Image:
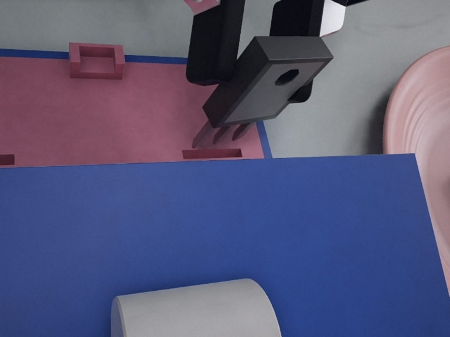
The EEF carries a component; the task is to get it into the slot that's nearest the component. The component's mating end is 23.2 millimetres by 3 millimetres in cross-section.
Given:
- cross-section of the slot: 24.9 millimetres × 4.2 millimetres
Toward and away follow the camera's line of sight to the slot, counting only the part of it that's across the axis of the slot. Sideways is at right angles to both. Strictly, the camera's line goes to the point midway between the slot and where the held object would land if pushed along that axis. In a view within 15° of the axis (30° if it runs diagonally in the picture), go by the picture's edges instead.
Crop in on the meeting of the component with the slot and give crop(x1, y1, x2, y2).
crop(140, 0, 360, 220)
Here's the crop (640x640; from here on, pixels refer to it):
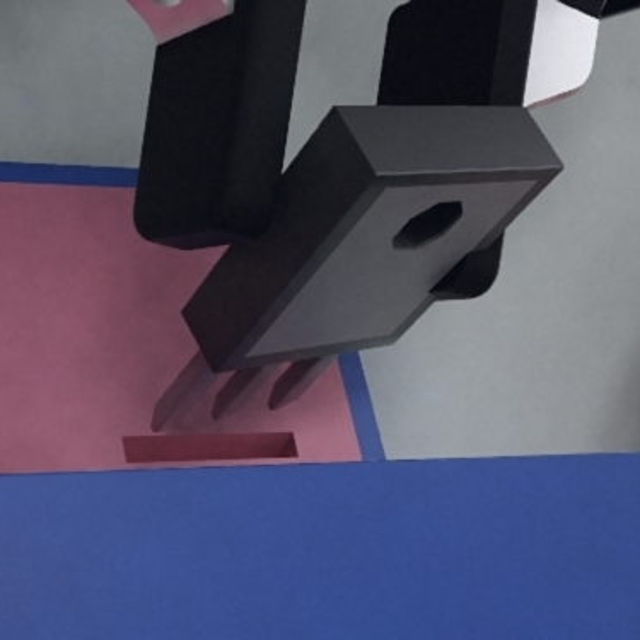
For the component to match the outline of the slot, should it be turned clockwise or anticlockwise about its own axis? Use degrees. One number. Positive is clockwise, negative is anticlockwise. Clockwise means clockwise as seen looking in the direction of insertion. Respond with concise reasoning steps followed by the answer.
Across its bottom, its midline runs from [212, 412] to [218, 423]
Matched to the slot, that would run from [214, 411] to [216, 423]
So it's rolled about 16° anticlockwise
=> 16
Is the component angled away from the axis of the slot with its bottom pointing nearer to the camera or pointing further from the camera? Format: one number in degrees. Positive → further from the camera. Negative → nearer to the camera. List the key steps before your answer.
If it were straight, the component would be seen about 34° from end-on
It's seen about 45° from end-on
Its top leans 45 - 34 = 11° further from the camera, so its bottom points nearer to the camera
=> -11
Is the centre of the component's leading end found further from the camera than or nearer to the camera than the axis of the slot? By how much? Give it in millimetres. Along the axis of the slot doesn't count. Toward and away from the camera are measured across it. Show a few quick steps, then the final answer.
Bottom at [215, 417], slot at [212, 447]
Gap along the axis ≈ 5.4 mm
Pushed straight in, it lands at [204, 436]
Its miss has a component of 4.7 px further from the camera
Scale that way ≈ 6.16 px/mm
Offset = 4.7 / 6.16 = 0.8 mm
=> 0.8 mm further
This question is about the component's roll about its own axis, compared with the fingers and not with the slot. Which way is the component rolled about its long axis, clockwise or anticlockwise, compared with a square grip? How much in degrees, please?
18° anticlockwise
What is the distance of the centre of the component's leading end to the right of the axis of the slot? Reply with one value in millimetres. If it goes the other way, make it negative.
-1.7
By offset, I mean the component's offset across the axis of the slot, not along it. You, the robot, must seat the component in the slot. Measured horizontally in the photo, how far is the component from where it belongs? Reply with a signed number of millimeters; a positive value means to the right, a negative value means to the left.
-1.7 mm
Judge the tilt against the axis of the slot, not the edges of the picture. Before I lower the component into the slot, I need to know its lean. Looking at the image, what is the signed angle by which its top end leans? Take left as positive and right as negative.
-7°
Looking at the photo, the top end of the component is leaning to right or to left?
right
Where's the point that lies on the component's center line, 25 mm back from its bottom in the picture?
[312, 305]
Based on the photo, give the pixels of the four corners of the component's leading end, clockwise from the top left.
[146, 424], [273, 400], [279, 412], [153, 436]
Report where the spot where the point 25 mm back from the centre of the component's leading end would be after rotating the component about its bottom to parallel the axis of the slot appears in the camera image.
[275, 315]
